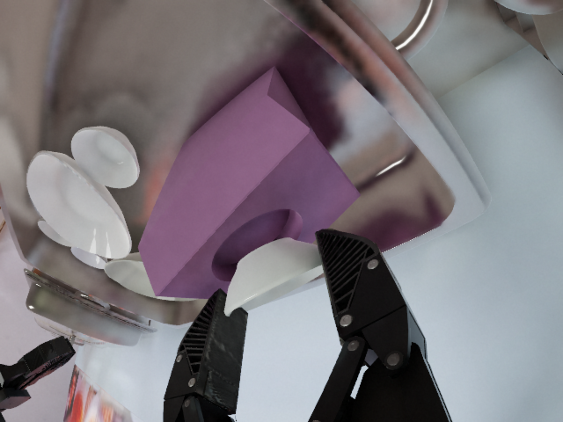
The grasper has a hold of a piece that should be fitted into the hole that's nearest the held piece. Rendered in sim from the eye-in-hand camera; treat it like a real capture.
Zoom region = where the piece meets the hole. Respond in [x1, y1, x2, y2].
[180, 140, 370, 330]
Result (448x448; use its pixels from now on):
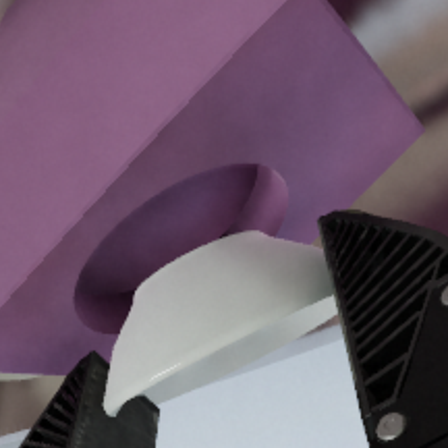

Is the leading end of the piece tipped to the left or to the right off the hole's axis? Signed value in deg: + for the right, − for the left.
8

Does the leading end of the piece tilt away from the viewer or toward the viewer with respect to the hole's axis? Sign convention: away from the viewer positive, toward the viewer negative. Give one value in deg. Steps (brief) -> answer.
If it were straight, the piece would be seen about 64° from end-on
It's seen about 77° from end-on
Its rear end leans 77 - 64 = 13° away from the viewer, so its leading end points toward the viewer
So: -13

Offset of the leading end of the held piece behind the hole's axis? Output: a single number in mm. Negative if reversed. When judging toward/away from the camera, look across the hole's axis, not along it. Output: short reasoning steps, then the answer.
Leading end at [200, 267], hole at [186, 257]
Gap along the axis ≈ 6.0 mm
Pushed straight in, it lands at [187, 250]
Its miss has a component of 5.1 px toward the viewer
Scale that way ≈ 1.86 px/mm
Offset = 5.1 / 1.86 = 2.7 mm
So: -2.7

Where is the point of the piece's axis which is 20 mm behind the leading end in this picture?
[236, 340]

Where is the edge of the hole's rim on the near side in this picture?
[147, 200]

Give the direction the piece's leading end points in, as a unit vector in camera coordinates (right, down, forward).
[-0.45, -0.83, 0.33]

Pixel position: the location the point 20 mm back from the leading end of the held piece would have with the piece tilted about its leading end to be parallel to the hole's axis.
[244, 330]
